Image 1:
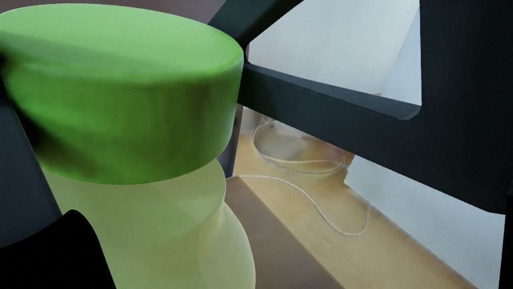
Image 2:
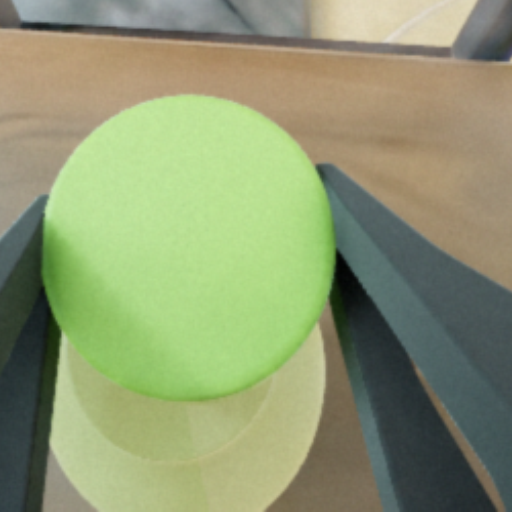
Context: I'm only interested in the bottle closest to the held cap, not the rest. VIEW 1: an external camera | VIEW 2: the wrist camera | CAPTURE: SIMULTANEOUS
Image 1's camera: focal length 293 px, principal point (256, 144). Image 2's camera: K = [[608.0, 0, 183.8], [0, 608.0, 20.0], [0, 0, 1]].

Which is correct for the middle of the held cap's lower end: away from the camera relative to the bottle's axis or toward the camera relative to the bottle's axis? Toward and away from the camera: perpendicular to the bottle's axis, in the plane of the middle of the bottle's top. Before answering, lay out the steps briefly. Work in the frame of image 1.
Bottom at (135, 121), bottle at (137, 174)
Gap along the axis ≈ 7.3 mm
Pushed straight on, it lands at (136, 145)
Its miss has a component of 29.0 px away from the camera
Scale that way ≈ 2.36 px/mm
Offset = 29.0 / 2.36 = 12.3 mm
Final answer: Away
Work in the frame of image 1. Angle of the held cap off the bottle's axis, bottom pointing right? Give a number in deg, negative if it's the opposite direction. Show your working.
Bottom at (135, 121)
20 mm back along its center line: (132, 40)
If it were straight, that would be at (132, 39)
The difference has a component of 0.4 px left
At about 5.08 px/mm, that's 0.4 / 5.08 = 0.1 mm
Its rear end leans asin(0.1 / 20) = 0° that way
Final answer: 0
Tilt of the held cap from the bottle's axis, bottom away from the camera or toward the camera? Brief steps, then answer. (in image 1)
If it were straight, the held cap would be seen about 61° from end-on
It's seen about 59° from end-on
Its rear end leans 61 - 59 = 2° toward the camera, so its bottom points away from the camera
Final answer: Away
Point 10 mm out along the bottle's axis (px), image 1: (136, 137)
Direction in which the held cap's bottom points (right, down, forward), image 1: [-0.19, 0.82, 0.54]
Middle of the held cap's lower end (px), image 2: (192, 256)
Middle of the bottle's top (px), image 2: (170, 329)
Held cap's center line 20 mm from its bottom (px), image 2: (186, 229)
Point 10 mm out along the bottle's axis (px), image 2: (167, 320)
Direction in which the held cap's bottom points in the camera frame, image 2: [0.06, 0.55, 0.83]
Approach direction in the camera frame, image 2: [0.05, 0.57, 0.82]
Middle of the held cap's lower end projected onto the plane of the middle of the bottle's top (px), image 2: (193, 266)
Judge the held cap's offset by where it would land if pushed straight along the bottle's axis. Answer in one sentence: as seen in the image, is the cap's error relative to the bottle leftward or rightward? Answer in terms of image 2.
Its error is rightward.
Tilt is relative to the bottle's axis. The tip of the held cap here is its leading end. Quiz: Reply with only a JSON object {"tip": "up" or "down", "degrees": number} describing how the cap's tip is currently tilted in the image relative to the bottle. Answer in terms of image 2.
{"tip": "up", "degrees": 2}
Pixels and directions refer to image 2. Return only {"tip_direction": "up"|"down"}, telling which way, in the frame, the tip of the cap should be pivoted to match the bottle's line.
{"tip_direction": "down"}
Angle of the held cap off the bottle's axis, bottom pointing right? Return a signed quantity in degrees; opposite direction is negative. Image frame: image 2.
1
